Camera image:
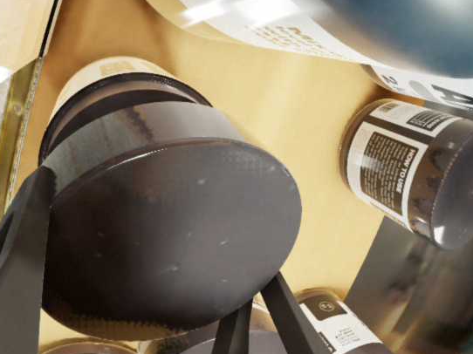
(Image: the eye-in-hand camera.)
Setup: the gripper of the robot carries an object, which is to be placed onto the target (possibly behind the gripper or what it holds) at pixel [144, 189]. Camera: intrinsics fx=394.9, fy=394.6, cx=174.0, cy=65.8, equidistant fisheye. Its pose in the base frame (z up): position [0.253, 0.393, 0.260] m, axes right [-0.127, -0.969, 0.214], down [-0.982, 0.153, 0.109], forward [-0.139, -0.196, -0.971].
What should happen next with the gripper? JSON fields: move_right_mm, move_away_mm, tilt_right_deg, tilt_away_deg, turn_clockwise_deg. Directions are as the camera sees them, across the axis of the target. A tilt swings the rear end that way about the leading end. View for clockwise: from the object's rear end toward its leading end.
{"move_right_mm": -0.1, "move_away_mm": -1.2, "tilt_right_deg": -1, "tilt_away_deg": -14, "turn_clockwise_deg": 0}
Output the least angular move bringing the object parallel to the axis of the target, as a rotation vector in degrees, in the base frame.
[-3, 14, 0]
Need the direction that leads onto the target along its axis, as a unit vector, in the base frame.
[0.00, 0.00, -1.00]
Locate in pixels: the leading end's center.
x=154, y=217
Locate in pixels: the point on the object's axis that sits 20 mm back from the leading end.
x=171, y=256
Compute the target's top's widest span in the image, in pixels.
198 px
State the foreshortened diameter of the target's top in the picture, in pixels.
179 px
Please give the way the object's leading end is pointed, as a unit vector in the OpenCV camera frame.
[-0.29, -0.33, 0.90]
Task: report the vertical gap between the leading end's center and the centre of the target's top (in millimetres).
23.2 mm
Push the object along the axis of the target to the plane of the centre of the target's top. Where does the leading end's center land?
x=145, y=191
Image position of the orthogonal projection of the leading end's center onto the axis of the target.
x=153, y=214
